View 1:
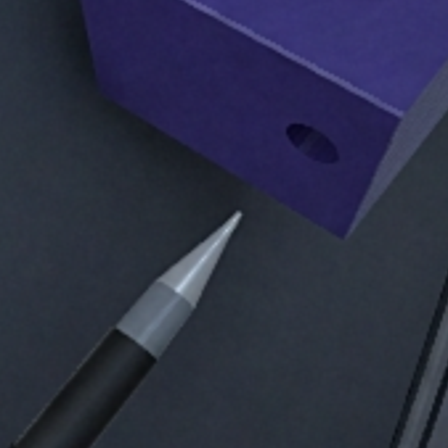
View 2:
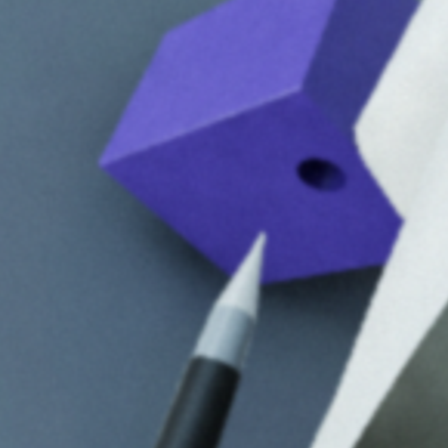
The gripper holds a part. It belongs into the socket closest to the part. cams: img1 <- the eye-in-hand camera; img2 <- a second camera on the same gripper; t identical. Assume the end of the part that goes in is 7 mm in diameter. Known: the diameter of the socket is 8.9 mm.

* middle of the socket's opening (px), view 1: [312, 143]
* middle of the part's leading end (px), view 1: [239, 213]
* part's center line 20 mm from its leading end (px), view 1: [152, 322]
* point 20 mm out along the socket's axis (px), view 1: [230, 247]
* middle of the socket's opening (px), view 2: [321, 175]
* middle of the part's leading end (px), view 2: [263, 234]
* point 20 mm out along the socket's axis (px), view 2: [287, 271]
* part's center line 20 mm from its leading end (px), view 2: [223, 344]
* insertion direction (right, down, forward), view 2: [0.34, -0.81, 0.47]
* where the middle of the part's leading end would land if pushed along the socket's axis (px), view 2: [294, 152]
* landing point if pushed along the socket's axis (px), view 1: [313, 119]
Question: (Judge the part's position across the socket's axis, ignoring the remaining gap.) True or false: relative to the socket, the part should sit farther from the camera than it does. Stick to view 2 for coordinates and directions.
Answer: True
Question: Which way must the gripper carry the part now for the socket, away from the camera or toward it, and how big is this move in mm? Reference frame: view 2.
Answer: Away from the camera, 3.6 mm.
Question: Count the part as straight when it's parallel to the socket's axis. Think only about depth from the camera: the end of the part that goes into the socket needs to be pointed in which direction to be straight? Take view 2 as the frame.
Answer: Away from the camera
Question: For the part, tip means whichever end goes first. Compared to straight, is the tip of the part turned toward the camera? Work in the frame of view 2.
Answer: Yes
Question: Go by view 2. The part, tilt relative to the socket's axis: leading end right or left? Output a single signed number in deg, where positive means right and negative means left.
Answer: -1
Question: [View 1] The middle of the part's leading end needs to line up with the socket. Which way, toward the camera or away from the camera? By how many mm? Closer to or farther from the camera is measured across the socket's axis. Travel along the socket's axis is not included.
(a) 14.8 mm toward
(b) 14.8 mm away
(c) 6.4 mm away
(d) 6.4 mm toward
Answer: c
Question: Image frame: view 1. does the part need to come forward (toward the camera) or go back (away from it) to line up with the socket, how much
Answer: back, 6.4 mm
